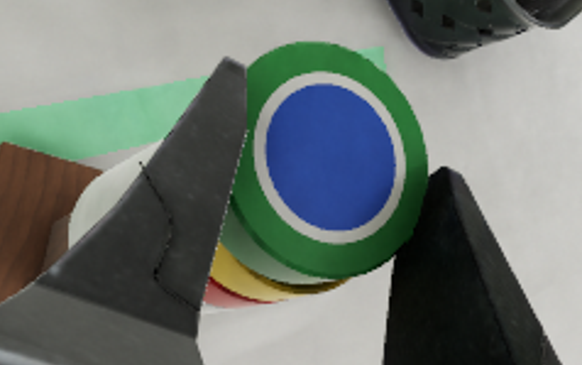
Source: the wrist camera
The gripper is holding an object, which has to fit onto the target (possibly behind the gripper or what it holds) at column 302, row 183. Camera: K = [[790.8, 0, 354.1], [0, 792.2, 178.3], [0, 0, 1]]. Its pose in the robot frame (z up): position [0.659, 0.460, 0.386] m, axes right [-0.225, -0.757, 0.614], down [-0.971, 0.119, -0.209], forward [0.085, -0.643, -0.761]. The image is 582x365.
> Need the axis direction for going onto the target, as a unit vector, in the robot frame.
[0.00, 0.00, -1.00]

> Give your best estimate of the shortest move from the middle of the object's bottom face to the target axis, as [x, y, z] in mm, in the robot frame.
[-2.1, -2.5, 0.0]

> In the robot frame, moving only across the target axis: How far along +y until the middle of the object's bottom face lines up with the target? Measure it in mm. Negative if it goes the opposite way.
-2.5

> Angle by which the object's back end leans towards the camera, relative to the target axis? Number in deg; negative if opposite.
+7

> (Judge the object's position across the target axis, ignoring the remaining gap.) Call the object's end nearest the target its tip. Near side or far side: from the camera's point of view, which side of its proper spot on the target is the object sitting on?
Near side

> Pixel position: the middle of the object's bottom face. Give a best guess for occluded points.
(297, 170)

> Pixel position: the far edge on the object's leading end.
(382, 139)

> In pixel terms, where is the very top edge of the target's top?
(263, 80)

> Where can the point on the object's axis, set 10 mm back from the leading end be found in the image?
(324, 160)

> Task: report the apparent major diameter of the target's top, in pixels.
221 px

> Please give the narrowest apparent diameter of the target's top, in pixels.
175 px

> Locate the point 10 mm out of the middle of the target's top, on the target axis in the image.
(334, 172)

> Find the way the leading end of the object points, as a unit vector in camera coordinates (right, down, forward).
[-0.52, 0.18, 0.84]

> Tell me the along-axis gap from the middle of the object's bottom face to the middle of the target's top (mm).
2.9 mm

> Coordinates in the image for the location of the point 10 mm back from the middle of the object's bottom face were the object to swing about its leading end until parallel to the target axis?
(330, 158)

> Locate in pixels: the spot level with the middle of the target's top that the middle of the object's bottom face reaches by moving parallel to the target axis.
(288, 174)

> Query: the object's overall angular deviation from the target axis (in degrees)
7°
